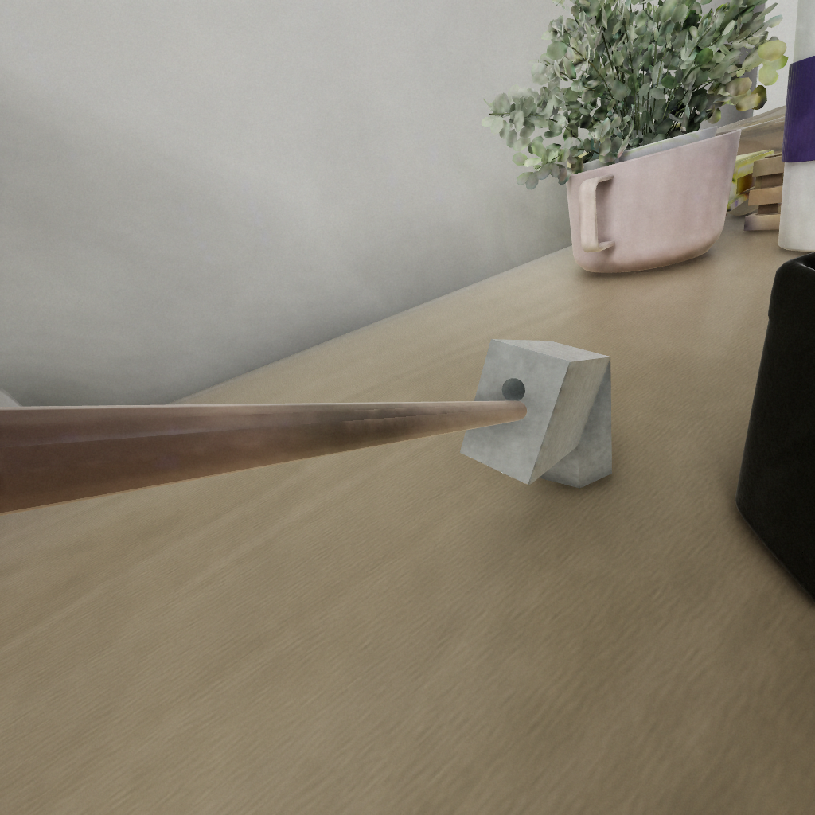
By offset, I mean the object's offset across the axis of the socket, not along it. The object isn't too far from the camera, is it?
No, it isn't.
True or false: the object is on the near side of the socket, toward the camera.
True
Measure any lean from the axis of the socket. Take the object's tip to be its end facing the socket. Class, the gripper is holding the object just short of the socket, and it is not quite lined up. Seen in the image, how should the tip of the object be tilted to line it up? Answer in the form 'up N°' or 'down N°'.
up 4.9°
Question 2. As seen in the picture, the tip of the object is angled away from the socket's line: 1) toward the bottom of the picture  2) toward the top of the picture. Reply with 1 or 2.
1
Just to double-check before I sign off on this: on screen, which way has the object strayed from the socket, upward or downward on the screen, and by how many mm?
Downward, 4.5 mm
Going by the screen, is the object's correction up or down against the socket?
The correction is up on the screen.
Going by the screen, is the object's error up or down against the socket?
The error is down on the screen.
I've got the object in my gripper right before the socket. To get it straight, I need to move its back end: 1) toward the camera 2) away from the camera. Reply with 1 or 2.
2
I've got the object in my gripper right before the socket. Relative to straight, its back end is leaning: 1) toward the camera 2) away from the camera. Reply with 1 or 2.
1
